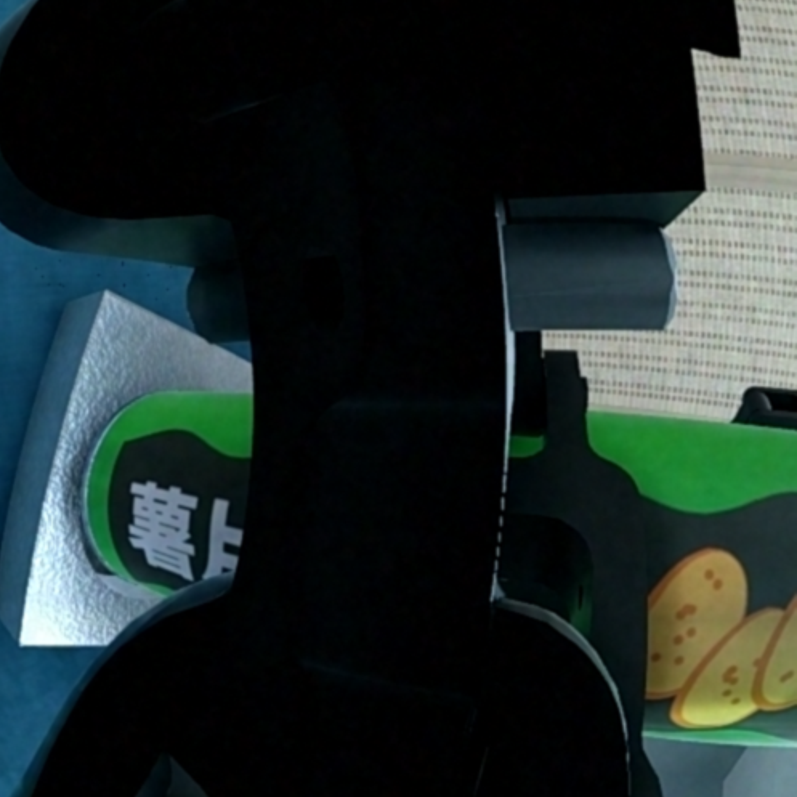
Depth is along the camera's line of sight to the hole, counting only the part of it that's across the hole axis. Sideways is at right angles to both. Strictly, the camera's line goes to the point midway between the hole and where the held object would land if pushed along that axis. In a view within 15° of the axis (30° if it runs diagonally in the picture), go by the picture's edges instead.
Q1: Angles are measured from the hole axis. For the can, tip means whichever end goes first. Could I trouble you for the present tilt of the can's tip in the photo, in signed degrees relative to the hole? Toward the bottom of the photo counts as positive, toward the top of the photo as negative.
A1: +4°
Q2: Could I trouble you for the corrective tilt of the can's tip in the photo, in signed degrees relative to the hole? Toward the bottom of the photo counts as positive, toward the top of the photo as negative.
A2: -4°
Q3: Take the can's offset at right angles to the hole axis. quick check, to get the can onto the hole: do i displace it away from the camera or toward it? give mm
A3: away from the camera, 10 mm
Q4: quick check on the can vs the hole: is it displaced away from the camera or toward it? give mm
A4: toward the camera, 10 mm
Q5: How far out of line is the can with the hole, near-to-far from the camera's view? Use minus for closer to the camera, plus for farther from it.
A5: -10 mm
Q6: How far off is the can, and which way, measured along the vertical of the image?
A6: 7 mm toward the top
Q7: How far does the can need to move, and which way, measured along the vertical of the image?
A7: 7 mm toward the bottom
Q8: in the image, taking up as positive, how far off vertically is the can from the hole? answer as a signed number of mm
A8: +7 mm
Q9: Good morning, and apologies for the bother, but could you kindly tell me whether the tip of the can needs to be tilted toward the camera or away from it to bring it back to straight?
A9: Away
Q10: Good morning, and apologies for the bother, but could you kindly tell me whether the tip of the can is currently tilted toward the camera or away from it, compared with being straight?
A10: Toward
